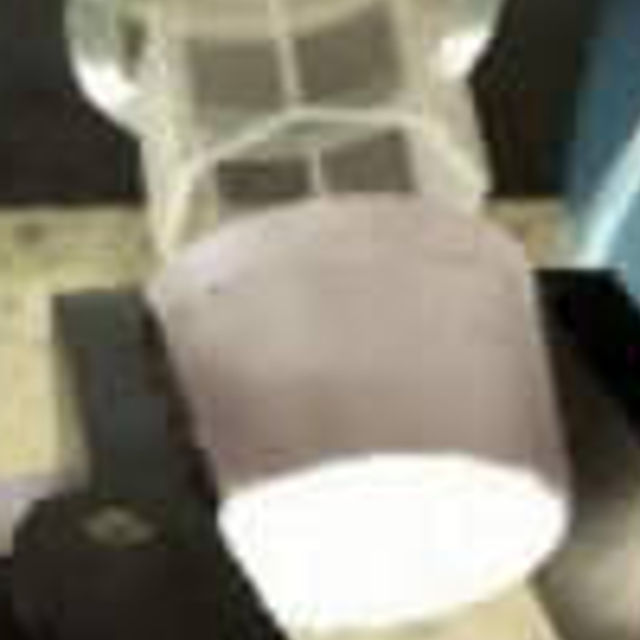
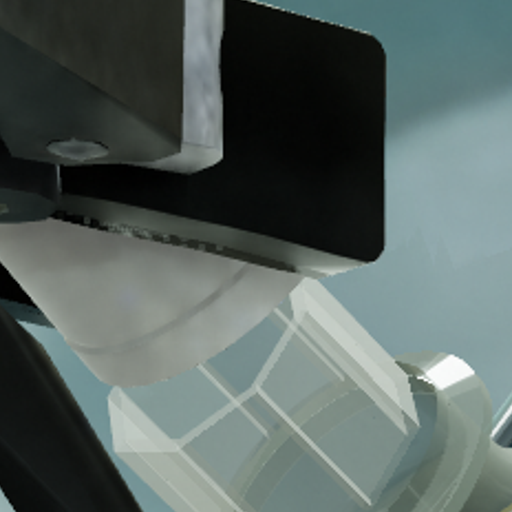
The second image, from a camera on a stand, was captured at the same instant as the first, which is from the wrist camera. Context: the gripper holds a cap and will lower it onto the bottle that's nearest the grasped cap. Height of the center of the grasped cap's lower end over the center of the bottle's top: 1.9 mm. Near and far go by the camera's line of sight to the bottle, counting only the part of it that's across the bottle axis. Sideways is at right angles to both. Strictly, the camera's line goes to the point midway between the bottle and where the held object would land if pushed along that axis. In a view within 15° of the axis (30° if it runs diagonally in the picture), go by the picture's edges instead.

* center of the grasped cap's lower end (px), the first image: [330, 308]
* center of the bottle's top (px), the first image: [319, 216]
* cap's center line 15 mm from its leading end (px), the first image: [358, 487]
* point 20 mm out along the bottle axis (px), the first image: [360, 450]
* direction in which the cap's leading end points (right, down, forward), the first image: [-0.04, -0.86, 0.51]
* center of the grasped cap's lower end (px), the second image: [217, 273]
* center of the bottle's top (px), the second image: [204, 354]
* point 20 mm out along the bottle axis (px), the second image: [63, 209]
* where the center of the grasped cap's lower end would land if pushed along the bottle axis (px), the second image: [229, 286]
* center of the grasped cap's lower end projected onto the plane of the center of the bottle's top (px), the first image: [326, 288]
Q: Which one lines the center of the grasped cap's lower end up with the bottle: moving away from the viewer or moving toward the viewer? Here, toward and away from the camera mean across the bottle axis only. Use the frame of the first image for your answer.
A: toward
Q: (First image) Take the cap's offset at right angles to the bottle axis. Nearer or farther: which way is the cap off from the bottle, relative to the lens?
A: Farther
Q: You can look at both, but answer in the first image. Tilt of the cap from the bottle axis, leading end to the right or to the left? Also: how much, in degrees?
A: right, 0.8°
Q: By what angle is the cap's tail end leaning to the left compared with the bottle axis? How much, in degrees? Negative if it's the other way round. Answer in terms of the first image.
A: 0.8
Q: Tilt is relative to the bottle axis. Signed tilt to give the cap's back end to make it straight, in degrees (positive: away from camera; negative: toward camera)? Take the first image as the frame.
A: -4.0°
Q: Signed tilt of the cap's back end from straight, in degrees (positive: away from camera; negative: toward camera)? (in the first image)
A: +4.0°
